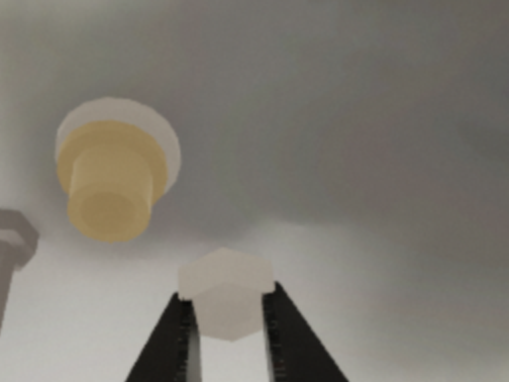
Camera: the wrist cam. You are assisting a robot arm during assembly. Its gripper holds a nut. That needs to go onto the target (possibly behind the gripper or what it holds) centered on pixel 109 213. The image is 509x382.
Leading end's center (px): (226, 280)
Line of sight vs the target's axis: 43°
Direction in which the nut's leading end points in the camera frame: [-0.07, -0.84, 0.54]
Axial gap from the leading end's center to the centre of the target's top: 6.2 mm
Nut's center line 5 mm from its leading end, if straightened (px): (228, 312)
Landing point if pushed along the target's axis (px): (224, 244)
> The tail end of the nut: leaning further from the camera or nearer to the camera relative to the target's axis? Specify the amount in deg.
Further, 4°
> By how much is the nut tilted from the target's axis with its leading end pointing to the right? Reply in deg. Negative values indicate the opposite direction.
-1
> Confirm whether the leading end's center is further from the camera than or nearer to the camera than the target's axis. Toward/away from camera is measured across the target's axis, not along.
Further
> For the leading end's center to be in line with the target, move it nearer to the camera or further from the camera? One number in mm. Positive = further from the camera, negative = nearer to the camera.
-4.7
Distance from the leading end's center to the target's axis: 15.2 mm
